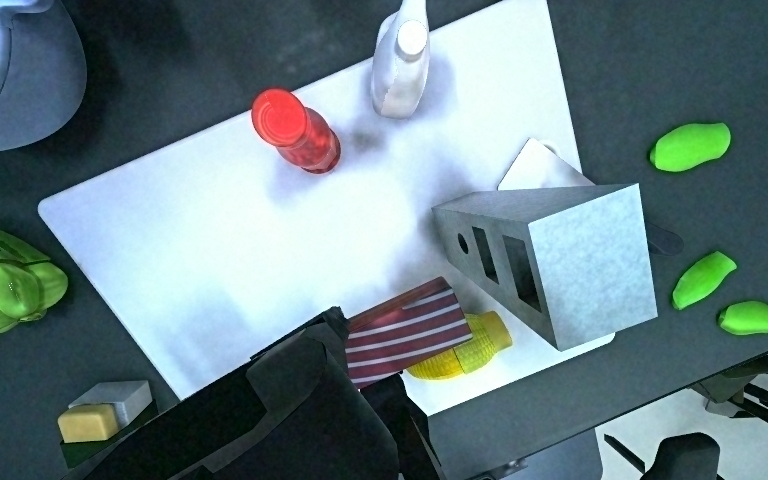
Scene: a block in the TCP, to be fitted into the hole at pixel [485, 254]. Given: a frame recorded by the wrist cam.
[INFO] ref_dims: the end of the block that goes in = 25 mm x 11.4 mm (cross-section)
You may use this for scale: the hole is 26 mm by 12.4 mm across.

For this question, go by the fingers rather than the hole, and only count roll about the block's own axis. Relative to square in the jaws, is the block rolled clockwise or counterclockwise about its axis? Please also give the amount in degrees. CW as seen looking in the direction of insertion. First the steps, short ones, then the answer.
Across its leading end, its midline runs from x=446, y=279 to x=469, y=330
Square in the fingers, that would run from x=446, y=279 to x=469, y=330
So it's rolled about 0°
Final answer: 0°
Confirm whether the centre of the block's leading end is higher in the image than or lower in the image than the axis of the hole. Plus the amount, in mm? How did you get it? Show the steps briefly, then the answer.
Leading end at x=458, y=305, hole at x=485, y=254
Gap along the axis ≈ 21.1 mm
Pushed straight in, it lands at x=507, y=287
Its miss has a component of 38.7 px down in the image
Scale that way ≈ 2.46 px/mm
Offset = 38.7 / 2.46 = 15.7 mm
Final answer: lower, 15.7 mm
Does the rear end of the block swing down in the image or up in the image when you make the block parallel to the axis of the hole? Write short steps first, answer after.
Leading end at x=458, y=305
30 mm back along its center line: x=391, y=336
If it were straight, that would be at x=388, y=331
The difference has a component of 5.9 px down in the image
At about 2.62 px/mm, that's 5.9 / 2.62 = 2.3 mm
Its rear end leans asin(2.3 / 30) = 4° that way, so its leading end points up in the image
Final answer: up
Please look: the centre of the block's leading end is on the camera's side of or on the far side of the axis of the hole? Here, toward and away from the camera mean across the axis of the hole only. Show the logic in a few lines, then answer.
Leading end at x=458, y=305, hole at x=485, y=254
Gap along the axis ≈ 21.1 mm
Pushed straight in, it lands at x=507, y=287
Its miss has a component of 5.7 px towards the camera
Scale that way ≈ 0.89 px/mm
Offset = 5.7 / 0.89 = 6.4 mm
Final answer: camera's side
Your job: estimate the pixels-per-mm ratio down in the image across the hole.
2.3
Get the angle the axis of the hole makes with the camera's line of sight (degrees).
70°
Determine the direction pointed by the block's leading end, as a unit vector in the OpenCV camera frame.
[0.90, -0.43, -0.05]
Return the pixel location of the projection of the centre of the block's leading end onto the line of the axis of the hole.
x=440, y=271
